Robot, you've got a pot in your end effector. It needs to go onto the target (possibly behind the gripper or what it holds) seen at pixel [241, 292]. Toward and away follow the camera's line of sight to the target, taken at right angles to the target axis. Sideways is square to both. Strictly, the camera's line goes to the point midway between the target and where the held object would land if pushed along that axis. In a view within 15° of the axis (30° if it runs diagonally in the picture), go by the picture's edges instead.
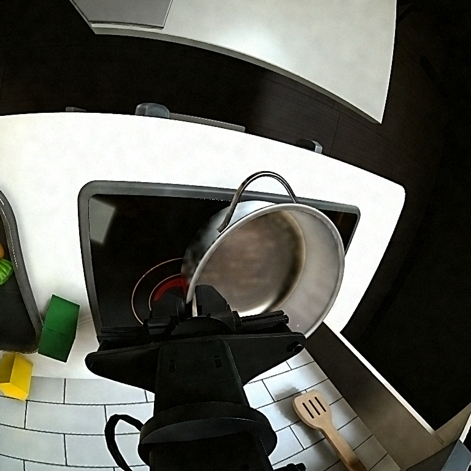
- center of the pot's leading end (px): (245, 265)
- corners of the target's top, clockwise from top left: (87, 191), (359, 214), (307, 329), (111, 362)
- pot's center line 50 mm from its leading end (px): (276, 294)
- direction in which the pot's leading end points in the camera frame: [-0.38, -0.28, 0.88]
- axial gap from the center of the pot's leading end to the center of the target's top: 11 mm
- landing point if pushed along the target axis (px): (240, 258)
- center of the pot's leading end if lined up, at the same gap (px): (245, 299)

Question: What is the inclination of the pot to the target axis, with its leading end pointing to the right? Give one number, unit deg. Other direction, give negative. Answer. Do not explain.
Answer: -4.6

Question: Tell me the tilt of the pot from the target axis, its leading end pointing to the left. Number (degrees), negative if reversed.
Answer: 4.6

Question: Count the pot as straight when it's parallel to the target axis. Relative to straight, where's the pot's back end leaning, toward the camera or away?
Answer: It's leaning toward the camera.

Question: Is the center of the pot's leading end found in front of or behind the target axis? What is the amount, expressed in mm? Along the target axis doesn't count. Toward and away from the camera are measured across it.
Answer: in front, 36 mm
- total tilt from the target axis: 9.8 degrees
